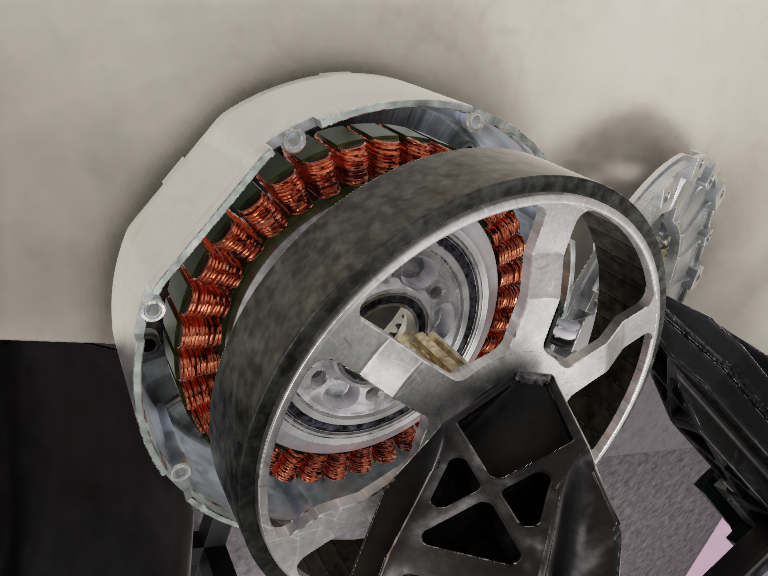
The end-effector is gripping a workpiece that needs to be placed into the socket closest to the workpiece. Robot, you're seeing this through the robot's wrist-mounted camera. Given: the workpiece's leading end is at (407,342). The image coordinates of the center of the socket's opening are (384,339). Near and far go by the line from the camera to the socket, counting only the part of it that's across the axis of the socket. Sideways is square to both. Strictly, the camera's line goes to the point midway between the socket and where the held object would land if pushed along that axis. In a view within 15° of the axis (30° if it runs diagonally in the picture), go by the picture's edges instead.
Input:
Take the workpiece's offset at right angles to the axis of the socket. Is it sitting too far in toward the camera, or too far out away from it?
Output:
Too far out away from it
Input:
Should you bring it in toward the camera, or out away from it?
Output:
In toward the camera
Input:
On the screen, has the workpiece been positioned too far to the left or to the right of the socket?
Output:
It has been positioned too far to the right.
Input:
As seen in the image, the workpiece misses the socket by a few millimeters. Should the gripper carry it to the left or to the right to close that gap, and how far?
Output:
To the left, 3 mm
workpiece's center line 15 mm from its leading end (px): (449,384)
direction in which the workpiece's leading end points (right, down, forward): [-0.49, -0.44, 0.75]
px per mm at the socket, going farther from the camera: 3.6
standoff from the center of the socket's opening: 2 mm
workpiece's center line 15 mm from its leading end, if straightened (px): (449,384)
